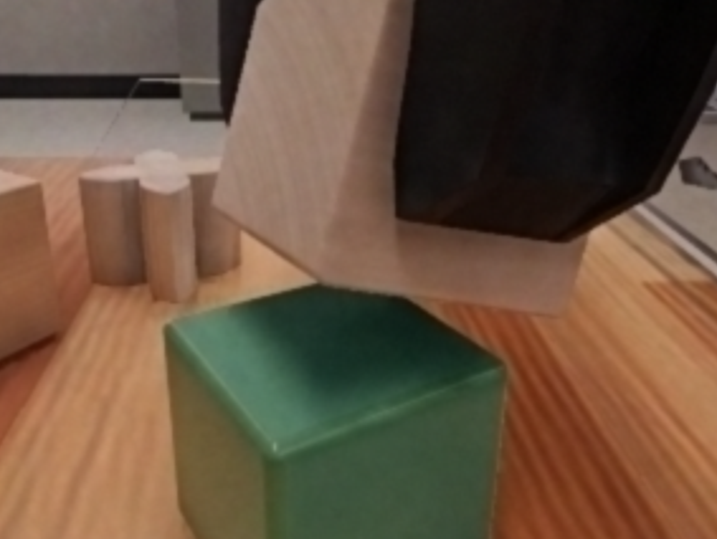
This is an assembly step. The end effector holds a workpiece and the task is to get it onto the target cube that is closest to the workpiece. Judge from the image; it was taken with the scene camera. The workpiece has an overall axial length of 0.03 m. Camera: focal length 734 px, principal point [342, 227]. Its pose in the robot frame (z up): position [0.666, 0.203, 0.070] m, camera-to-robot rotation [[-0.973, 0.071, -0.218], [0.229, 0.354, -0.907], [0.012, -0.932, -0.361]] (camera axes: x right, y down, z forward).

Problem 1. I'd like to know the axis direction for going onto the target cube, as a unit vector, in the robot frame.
[0.00, 0.00, -1.00]
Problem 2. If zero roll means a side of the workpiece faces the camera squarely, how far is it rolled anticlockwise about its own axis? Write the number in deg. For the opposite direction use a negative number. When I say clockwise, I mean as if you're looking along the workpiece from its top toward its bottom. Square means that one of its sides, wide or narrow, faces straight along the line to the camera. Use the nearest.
33
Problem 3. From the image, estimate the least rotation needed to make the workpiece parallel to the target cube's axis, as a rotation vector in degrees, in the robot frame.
[-10, 17, 0]
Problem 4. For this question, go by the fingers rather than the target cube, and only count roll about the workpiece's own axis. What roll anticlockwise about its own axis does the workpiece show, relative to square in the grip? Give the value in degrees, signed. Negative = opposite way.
-7
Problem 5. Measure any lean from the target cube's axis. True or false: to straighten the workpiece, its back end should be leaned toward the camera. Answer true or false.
true
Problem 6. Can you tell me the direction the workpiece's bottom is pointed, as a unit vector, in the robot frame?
[0.29, 0.17, -0.94]
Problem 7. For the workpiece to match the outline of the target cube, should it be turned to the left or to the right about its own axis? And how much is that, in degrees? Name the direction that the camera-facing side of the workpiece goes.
6° right
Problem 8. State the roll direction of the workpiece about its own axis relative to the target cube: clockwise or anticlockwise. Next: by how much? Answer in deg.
6° clockwise
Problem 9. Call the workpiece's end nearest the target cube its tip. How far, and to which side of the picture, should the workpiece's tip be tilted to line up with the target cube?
14° to the right
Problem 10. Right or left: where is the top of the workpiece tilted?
right
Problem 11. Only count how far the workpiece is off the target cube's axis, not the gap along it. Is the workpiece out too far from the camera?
Yes
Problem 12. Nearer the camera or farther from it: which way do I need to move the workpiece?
Nearer the camera.
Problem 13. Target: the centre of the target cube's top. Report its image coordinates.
[327, 339]
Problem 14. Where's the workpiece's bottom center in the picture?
[374, 262]
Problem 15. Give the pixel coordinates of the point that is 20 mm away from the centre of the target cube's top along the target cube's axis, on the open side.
[328, 166]
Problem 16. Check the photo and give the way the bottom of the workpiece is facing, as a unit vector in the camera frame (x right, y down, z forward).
[-0.25, 0.96, 0.12]
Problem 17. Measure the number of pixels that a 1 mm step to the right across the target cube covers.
9.0
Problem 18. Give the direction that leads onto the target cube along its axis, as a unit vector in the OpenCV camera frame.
[-0.01, 0.93, 0.36]
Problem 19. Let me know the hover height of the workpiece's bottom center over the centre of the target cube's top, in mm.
9
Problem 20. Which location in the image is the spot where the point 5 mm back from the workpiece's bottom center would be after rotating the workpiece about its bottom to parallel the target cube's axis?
[375, 219]
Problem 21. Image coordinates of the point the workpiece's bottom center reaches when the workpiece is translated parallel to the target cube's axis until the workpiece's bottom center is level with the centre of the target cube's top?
[371, 333]
